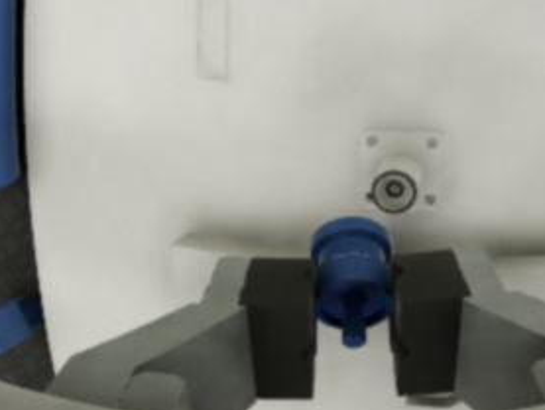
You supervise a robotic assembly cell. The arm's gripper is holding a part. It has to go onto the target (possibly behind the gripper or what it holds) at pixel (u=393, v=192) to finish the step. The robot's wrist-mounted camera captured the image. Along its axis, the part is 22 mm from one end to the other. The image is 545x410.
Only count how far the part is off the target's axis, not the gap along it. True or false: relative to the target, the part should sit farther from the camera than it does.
False
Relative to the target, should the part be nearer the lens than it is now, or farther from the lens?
Nearer
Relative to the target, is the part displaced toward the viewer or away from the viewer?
Away from the viewer
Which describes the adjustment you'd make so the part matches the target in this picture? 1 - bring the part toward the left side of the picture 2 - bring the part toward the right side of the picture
2
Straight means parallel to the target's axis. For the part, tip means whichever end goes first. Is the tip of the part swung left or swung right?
It's swung left.
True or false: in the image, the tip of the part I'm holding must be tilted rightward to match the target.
True
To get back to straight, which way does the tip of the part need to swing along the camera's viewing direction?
Away from the camera
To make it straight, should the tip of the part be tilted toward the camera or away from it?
The tip should be tilted 17° away from the camera.
